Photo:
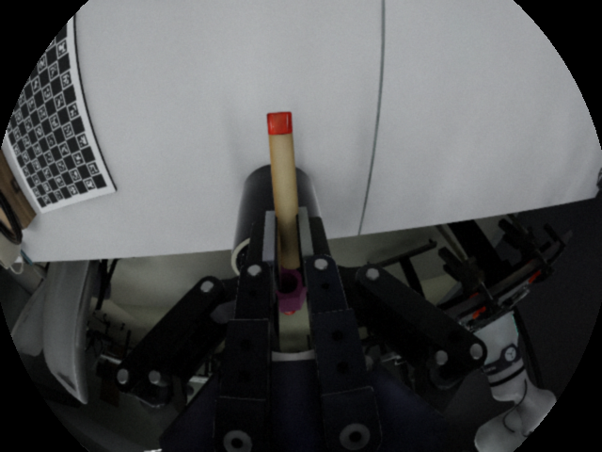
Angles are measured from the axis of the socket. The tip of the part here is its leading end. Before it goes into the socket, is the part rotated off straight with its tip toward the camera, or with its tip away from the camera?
It's rotated with its tip toward the camera.

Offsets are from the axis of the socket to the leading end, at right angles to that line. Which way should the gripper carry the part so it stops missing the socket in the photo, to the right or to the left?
It should carry it to the left.

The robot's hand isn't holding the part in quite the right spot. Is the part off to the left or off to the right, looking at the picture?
It's off to the right.

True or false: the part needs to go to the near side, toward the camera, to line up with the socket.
True
